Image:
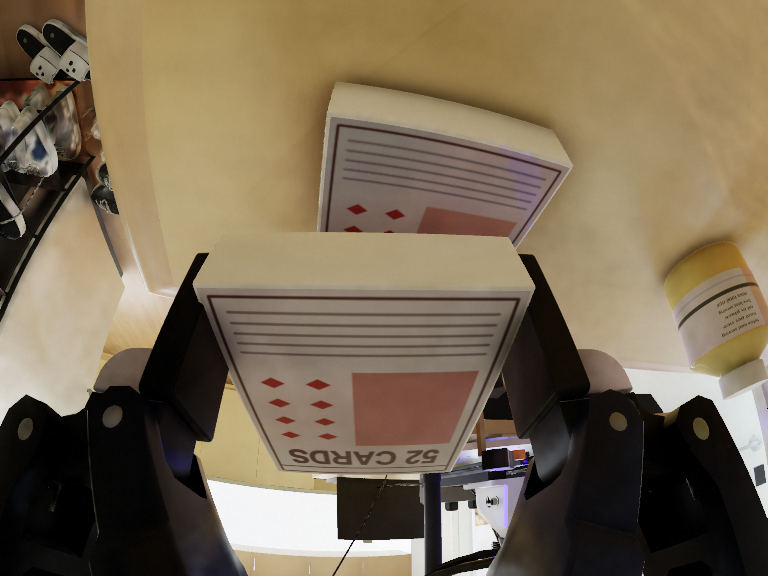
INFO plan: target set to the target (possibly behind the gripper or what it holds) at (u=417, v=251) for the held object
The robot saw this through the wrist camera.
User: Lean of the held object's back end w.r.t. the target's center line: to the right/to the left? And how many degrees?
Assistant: right, 3 deg

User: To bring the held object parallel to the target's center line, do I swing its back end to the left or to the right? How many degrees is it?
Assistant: left, 3 deg

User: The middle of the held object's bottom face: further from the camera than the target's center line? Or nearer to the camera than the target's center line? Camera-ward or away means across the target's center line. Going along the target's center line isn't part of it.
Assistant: further

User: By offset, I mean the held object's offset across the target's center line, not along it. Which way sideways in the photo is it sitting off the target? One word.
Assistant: left

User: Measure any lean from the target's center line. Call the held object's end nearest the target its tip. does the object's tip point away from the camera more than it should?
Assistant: yes

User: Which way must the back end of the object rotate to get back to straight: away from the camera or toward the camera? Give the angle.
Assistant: Away from the camera, 17°

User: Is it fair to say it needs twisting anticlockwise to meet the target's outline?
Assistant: No

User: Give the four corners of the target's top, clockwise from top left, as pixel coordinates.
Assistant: [325, 111], [576, 165], [461, 323], [312, 309]

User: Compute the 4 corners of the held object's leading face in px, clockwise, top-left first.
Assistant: [220, 232], [509, 235], [445, 431], [282, 430]

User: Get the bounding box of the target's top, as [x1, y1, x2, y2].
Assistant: [312, 111, 576, 323]

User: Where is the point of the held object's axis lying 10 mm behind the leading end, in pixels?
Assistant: [363, 391]

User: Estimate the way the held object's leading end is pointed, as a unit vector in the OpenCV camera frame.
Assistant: [-0.03, -0.64, 0.77]

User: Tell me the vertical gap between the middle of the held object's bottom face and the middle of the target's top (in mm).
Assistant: 34.7 mm

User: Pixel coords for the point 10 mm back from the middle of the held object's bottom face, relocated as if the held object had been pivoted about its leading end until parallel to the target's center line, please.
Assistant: [362, 396]

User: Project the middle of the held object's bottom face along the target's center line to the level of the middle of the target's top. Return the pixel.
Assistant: [367, 268]

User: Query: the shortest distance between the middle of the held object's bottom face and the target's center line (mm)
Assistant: 19.3 mm

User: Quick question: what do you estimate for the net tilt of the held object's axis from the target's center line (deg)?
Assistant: 17 deg
